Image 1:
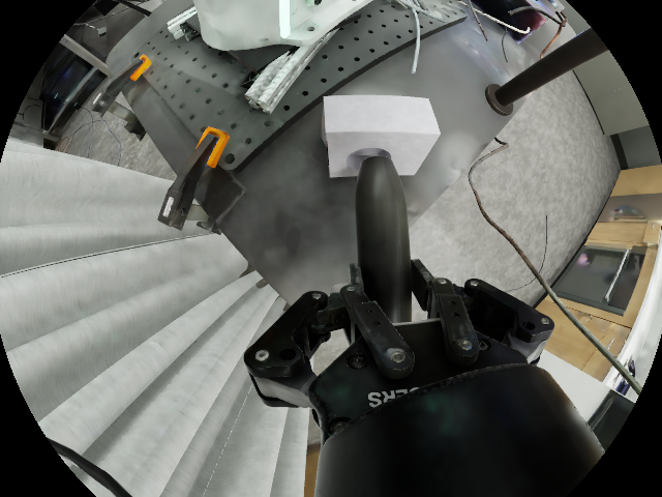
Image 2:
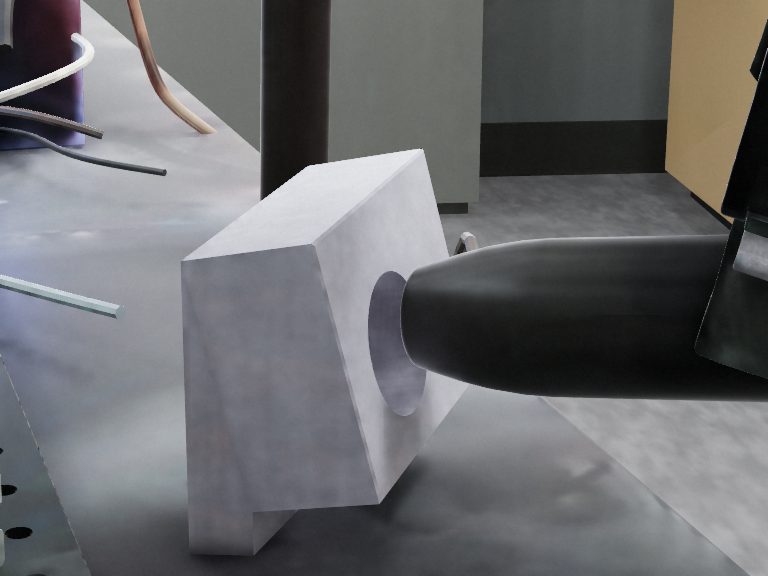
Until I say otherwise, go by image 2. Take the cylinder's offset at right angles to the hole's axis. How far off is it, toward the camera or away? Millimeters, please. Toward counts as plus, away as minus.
-3.1 mm

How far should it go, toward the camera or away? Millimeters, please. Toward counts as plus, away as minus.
+3.1 mm

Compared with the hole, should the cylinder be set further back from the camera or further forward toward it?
Further forward

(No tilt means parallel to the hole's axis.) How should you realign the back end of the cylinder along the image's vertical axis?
Tilt it up

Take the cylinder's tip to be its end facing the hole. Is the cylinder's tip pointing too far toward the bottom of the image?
No

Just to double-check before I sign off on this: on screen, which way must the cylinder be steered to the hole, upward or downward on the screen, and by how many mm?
Downward, 6.1 mm

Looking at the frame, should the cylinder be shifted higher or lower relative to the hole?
Lower
